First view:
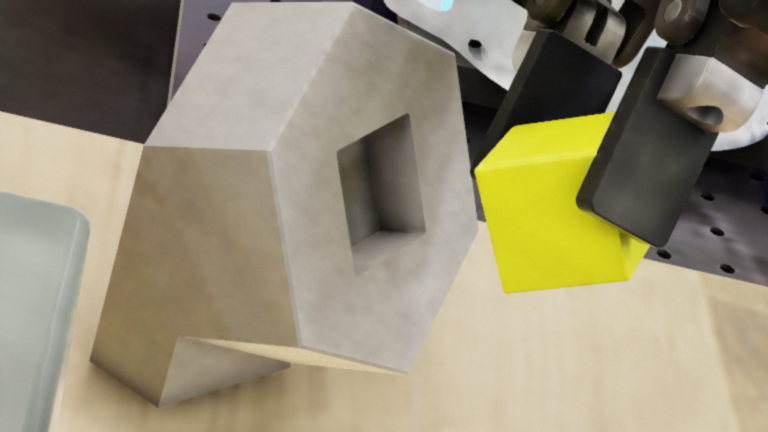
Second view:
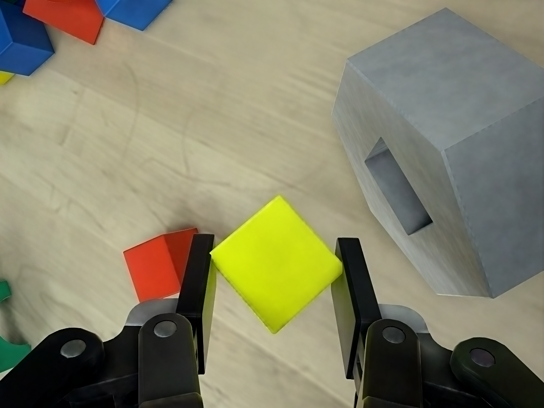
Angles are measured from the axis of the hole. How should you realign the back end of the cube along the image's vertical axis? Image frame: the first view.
Tilt it down
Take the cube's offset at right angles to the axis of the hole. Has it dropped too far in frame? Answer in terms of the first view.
Yes
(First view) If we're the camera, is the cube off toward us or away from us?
away from us
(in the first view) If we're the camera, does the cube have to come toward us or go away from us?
toward us
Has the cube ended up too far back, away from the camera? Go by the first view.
Yes
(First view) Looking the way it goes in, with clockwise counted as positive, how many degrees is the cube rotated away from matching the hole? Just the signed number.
-2.1
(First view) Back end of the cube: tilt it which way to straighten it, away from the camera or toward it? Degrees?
Toward the camera, 10.2°
